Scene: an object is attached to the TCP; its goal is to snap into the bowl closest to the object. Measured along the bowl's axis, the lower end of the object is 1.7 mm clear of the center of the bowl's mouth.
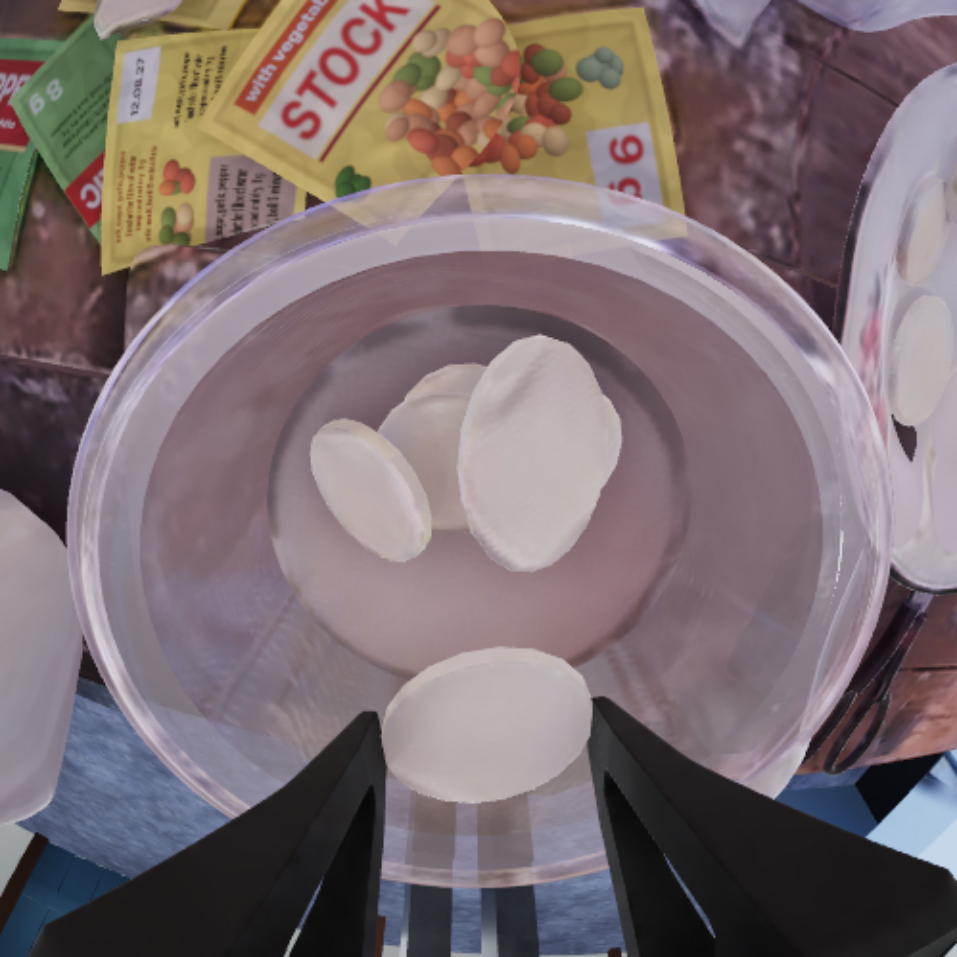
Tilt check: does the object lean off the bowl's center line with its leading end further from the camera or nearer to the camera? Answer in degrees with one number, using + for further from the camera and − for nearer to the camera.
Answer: +4
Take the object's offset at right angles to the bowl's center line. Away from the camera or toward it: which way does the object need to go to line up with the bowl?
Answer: toward
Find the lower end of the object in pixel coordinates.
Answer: [485, 724]
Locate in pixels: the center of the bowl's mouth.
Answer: [490, 688]
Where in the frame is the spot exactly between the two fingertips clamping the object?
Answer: [485, 729]
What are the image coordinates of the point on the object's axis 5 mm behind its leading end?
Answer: [486, 741]
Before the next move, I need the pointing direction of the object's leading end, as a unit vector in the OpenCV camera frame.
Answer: [-0.01, -0.29, 0.96]
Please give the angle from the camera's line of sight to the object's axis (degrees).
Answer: 44°
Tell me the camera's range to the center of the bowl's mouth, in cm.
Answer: 11.2 cm
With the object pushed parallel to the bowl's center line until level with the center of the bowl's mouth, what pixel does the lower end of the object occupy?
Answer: [485, 718]
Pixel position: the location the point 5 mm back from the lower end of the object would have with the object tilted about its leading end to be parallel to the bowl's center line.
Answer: [486, 742]
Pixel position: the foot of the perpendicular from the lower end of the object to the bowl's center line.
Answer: [490, 694]
